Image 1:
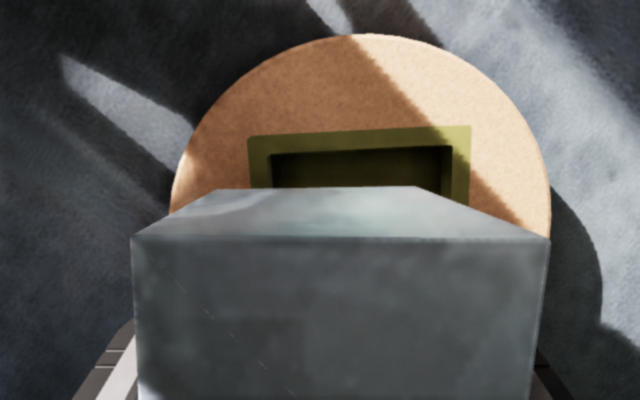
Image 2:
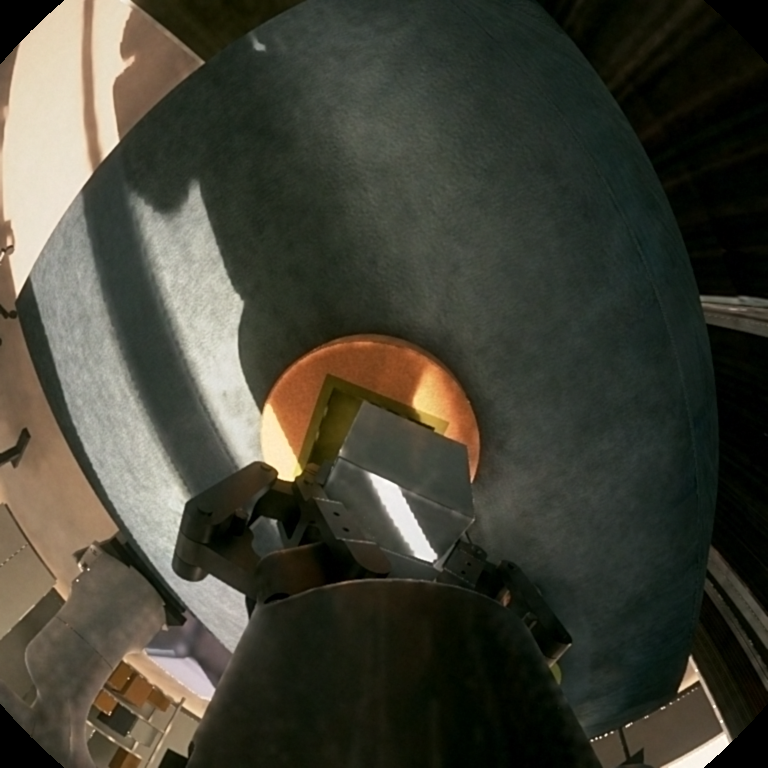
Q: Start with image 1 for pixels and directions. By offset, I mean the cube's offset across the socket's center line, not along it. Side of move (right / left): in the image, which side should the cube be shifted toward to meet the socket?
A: Right

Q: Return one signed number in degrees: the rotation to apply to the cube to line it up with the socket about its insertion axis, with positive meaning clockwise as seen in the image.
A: -2

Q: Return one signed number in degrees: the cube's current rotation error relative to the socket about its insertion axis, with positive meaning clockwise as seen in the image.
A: 2

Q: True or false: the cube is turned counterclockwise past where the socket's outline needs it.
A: False

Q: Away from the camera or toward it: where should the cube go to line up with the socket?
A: Toward it

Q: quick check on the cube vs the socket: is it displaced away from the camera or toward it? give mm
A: away from the camera, 5 mm

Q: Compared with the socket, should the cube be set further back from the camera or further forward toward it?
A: Further forward
